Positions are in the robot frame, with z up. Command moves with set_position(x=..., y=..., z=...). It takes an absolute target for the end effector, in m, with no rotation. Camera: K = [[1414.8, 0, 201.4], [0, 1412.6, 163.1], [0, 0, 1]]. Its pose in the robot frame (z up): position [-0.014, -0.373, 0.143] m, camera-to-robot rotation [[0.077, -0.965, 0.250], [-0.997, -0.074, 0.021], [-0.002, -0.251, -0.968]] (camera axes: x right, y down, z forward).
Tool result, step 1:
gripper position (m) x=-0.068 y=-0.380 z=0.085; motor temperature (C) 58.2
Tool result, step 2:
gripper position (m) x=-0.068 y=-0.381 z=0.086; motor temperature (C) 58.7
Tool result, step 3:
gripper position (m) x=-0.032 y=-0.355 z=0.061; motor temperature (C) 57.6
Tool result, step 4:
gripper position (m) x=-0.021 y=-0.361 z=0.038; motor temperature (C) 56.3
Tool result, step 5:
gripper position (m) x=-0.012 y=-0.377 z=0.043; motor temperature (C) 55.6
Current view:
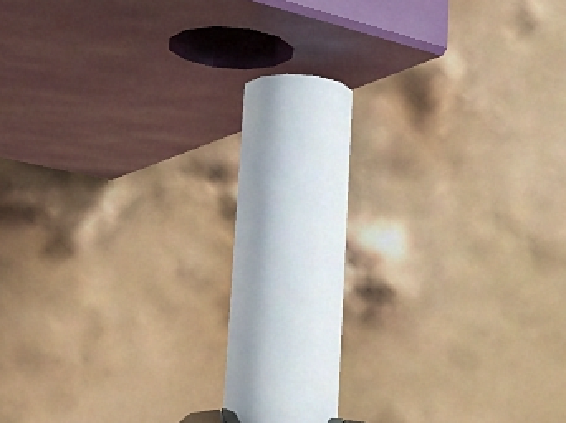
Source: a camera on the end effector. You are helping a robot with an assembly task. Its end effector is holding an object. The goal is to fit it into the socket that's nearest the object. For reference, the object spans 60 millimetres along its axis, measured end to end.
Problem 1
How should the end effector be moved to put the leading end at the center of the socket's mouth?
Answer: set_position(x=-0.009, y=-0.372, z=0.043)
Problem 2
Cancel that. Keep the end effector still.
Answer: set_position(x=-0.012, y=-0.377, z=0.043)
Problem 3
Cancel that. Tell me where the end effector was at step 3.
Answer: x=-0.032 y=-0.355 z=0.061
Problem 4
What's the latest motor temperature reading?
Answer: 55.6 C
